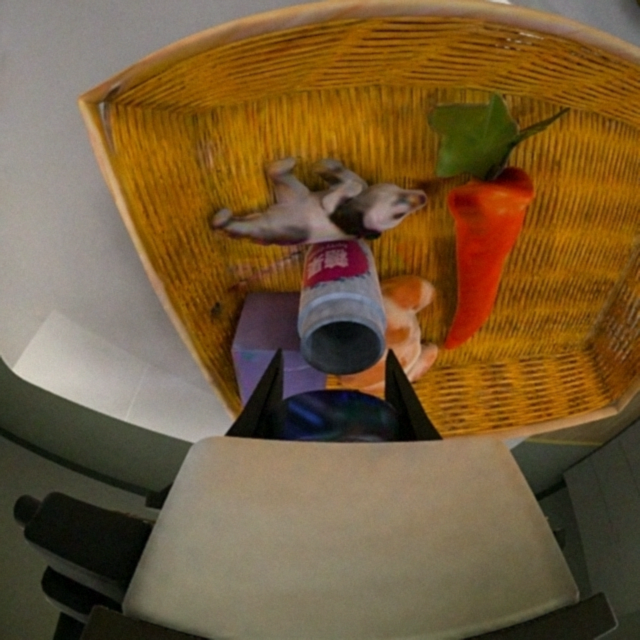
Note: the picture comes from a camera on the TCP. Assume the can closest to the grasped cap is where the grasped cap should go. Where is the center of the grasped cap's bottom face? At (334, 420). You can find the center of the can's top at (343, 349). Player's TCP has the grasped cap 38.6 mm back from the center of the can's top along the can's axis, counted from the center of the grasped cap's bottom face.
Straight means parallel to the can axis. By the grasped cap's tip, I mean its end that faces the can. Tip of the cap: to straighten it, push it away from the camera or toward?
Away
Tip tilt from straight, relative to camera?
4° toward the camera.
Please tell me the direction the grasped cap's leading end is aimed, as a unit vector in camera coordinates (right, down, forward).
[0.04, -0.73, 0.68]
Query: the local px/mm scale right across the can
2.1
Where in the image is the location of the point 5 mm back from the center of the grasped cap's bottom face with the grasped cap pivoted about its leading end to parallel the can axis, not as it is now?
(334, 432)
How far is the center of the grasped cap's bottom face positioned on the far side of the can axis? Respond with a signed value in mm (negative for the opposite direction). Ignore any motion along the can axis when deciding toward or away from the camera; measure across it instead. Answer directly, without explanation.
-1
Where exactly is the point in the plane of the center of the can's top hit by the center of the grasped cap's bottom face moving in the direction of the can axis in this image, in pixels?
(333, 348)
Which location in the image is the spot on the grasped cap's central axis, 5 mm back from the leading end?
(333, 432)
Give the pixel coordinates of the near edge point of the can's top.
(342, 317)
